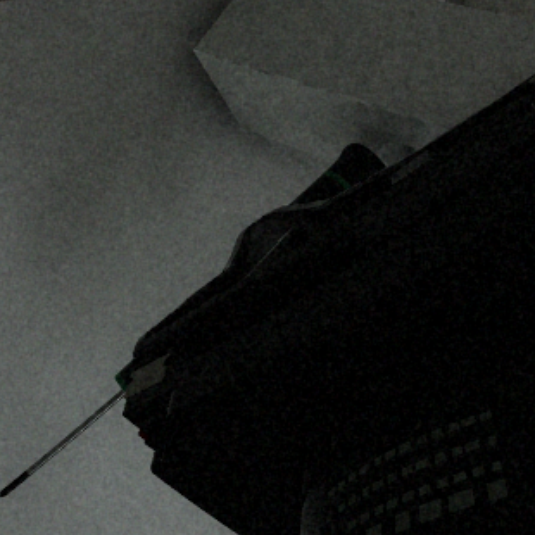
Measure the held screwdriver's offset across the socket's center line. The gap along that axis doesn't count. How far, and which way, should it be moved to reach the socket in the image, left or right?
11.0 mm right
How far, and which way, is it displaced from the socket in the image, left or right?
11.0 mm left
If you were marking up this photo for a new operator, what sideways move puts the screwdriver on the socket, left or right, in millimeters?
Right, 11.0 mm
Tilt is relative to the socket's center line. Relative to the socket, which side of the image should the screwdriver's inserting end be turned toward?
Left
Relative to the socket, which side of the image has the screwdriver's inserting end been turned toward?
Right
